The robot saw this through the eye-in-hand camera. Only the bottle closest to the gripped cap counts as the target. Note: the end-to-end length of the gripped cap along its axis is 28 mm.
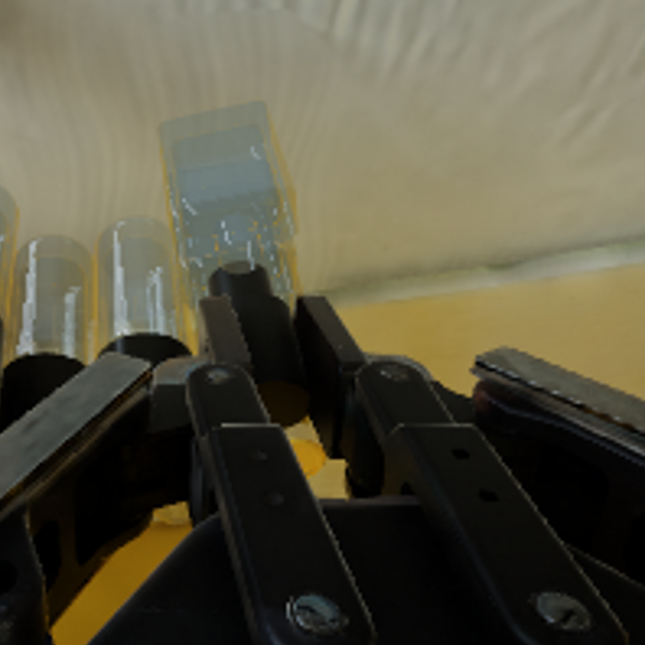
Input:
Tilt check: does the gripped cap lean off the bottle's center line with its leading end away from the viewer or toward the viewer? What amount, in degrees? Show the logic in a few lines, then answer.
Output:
Leading end at (253, 321)
20 mm back along its center line: (265, 382)
If it were straight, that would be at (267, 384)
The difference has a component of 1.8 px toward the viewer
At about 2.57 px/mm, that's 1.8 / 2.57 = 0.7 mm
Its rear end leans asin(0.7 / 20) = 2° that way, so its leading end points away from the viewer
Answer: 2° away
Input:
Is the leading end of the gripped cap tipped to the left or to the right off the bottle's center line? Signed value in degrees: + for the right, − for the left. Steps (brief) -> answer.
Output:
Leading end at (253, 321)
20 mm back along its center line: (265, 382)
If it were straight, that would be at (267, 384)
The difference has a component of 1.1 px to the left
At about 4.37 px/mm, that's 1.1 / 4.37 = 0.3 mm
Its rear end leans asin(0.3 / 20) = 1° that way, so its leading end points to the right
Answer: 1
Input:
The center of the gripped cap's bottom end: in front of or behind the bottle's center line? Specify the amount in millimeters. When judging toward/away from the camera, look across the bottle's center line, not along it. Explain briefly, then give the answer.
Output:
Leading end at (253, 321), bottle at (241, 257)
Gap along the axis ≈ 21.8 mm
Pushed straight on, it lands at (240, 262)
Its miss has a component of 4.6 px away from the viewer
Scale that way ≈ 2.64 px/mm
Offset = 4.6 / 2.64 = 1.7 mm
Answer: 1.7 mm behind
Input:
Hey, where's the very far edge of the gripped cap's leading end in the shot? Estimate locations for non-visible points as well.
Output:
(258, 345)
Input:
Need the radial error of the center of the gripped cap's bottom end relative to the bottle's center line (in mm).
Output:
1.8
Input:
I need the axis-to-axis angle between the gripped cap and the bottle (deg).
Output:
2
